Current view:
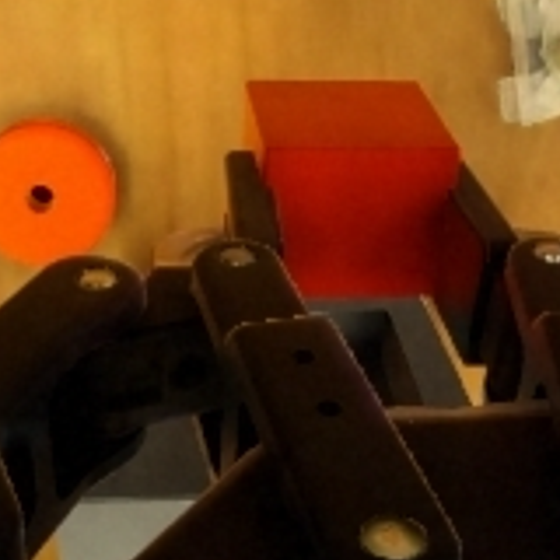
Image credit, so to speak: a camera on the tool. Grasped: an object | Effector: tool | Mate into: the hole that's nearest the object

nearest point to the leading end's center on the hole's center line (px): [338, 225]
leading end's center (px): [336, 252]
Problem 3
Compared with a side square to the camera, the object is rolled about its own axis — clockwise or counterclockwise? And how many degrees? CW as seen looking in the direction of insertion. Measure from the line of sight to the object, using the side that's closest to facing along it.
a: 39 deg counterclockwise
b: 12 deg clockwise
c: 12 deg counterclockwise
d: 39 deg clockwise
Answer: c
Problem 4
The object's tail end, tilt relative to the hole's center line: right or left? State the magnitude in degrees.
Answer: 0 deg
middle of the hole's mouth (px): [325, 359]
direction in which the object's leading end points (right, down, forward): [0.01, 0.91, 0.42]
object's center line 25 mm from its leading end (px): [347, 127]
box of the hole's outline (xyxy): [232, 309, 427, 417]
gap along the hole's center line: 32.3 mm
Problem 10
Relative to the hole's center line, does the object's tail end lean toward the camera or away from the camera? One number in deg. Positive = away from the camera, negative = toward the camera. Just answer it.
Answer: 0
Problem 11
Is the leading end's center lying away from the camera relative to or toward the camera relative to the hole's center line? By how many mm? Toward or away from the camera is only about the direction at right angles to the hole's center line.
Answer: toward, 10.3 mm
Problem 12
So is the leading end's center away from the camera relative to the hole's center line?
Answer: no
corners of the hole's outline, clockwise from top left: [232, 315], [386, 309], [427, 406], [250, 417]
